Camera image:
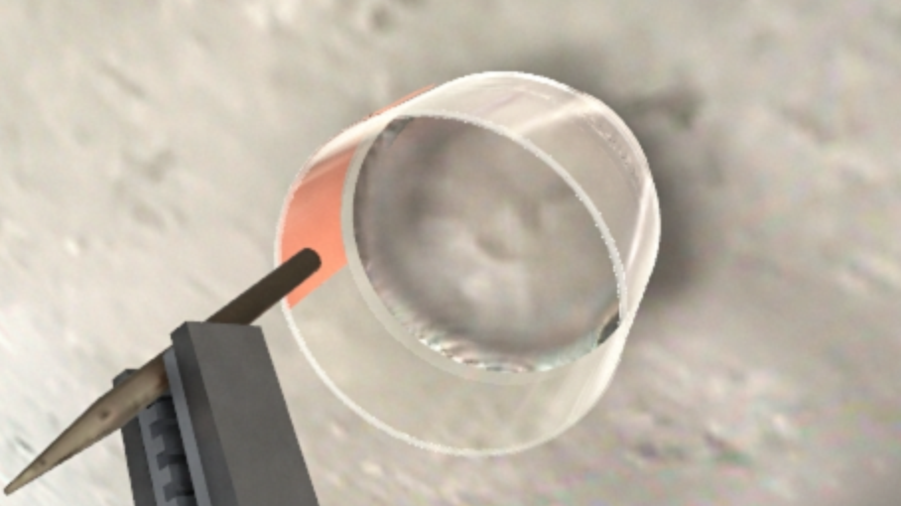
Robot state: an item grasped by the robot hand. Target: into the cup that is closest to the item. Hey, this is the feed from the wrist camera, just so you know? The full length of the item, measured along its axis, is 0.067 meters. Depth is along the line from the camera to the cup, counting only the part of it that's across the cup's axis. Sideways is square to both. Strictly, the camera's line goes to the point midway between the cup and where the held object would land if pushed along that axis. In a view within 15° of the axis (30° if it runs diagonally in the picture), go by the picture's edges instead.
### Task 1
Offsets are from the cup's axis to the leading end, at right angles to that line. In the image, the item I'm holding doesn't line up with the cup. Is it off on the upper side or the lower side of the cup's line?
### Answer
upper
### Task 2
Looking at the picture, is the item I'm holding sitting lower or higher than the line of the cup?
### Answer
higher
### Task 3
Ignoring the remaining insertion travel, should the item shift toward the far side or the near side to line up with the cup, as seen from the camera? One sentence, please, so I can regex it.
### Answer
It should shift toward the near side.
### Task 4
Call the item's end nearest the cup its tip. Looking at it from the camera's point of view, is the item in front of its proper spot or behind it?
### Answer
behind
